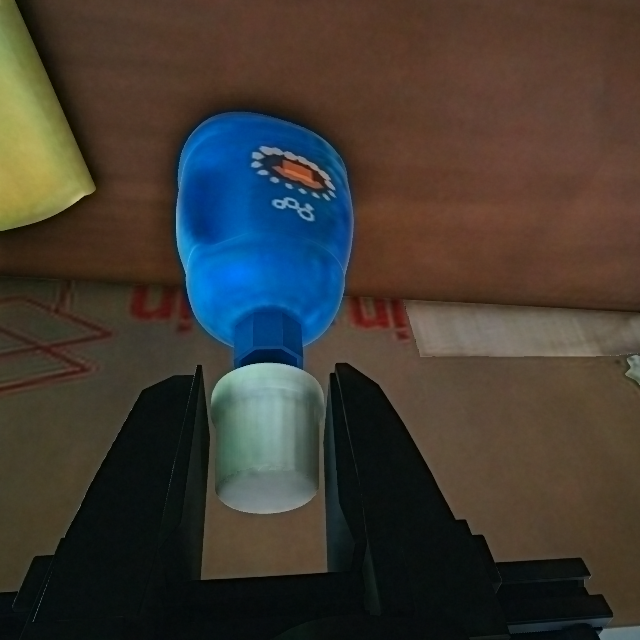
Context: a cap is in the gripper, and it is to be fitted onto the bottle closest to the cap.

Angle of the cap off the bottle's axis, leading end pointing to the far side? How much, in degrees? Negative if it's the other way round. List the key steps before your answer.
Leading end at (268, 396)
20 mm back along its center line: (268, 475)
If it were straight, that would be at (268, 478)
The difference has a component of 2.0 px to the near side
At about 2.11 px/mm, that's 2.0 / 2.11 = 0.9 mm
Its rear end leans asin(0.9 / 20) = 3° that way, so its leading end points to the far side
Answer: 3

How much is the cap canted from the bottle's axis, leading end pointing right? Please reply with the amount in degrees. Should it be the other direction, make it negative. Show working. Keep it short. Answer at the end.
Leading end at (268, 396)
20 mm back along its center line: (268, 475)
If it were straight, that would be at (268, 478)
The difference has a component of 0.5 px left
At about 4.91 px/mm, that's 0.5 / 4.91 = 0.1 mm
Its rear end leans asin(0.1 / 20) = 0° that way
Answer: 0

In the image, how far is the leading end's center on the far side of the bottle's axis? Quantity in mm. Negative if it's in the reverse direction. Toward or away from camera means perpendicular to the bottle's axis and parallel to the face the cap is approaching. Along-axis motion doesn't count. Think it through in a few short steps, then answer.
Leading end at (268, 396), bottle at (269, 367)
Gap along the axis ≈ 17.8 mm
Pushed straight on, it lands at (268, 338)
Its miss has a component of 28.8 px to the near side
Scale that way ≈ 2.31 px/mm
Offset = 28.8 / 2.31 = 12.5 mm
Answer: -12.5

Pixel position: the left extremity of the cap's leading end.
(212, 397)

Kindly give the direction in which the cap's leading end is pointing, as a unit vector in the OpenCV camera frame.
[-0.08, -0.70, 0.71]

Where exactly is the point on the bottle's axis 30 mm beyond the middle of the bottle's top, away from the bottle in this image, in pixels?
(269, 468)

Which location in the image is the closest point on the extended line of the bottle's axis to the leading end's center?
(269, 423)
